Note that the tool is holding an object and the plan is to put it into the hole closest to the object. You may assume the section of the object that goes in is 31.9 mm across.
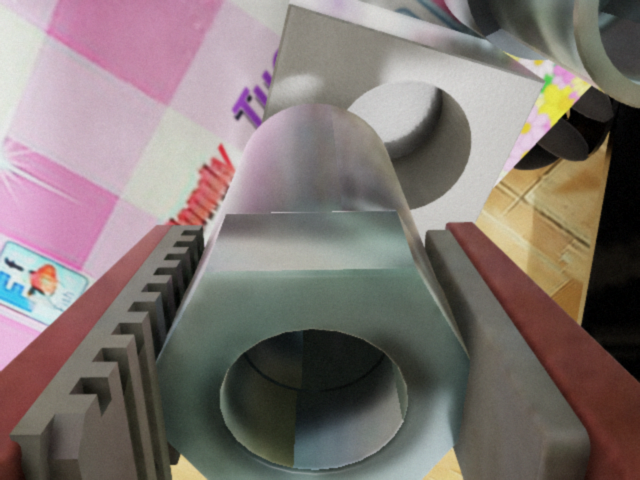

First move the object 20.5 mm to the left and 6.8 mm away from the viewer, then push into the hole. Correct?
Not yet. That move goes the wrong way. Tilt the object's back end 4 degrees away from the viewer, pivoting on its leading end. Shift the object 20.5 mm to the right and 6.8 mm away from the viewer. Then slide it straight in.
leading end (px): (315, 179)
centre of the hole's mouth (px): (401, 150)
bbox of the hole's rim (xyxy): [333, 80, 471, 210]
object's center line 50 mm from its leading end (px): (314, 322)
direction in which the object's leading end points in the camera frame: [-0.01, -0.46, 0.89]
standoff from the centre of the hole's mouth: 23.9 mm
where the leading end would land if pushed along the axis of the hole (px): (316, 139)
